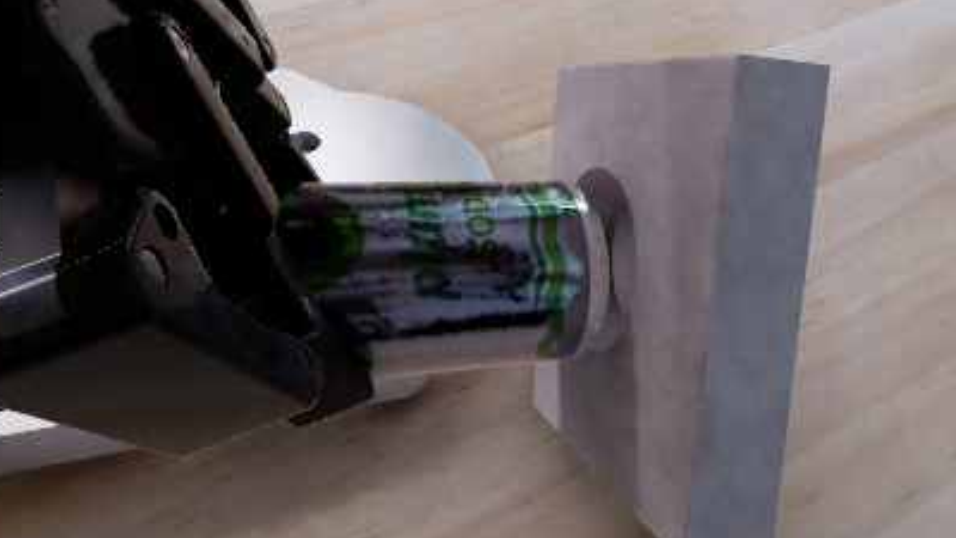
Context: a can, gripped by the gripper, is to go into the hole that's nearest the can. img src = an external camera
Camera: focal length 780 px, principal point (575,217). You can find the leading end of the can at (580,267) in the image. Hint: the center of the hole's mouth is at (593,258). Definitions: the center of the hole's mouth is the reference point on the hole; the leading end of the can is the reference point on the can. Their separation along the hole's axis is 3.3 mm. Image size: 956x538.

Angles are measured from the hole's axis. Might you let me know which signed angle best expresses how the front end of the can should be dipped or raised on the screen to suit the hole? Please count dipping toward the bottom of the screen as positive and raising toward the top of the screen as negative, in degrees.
+3°
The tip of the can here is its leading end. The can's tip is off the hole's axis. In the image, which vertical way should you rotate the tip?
Down
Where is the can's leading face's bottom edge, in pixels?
(583,344)
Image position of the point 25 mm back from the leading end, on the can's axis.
(500,272)
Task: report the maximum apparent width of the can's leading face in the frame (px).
153
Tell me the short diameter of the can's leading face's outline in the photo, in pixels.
58
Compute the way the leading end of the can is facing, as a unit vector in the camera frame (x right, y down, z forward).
[0.93, -0.03, 0.37]
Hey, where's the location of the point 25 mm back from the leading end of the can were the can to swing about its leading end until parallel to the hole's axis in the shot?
(501,267)
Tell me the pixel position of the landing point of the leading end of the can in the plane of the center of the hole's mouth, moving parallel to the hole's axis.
(590,267)
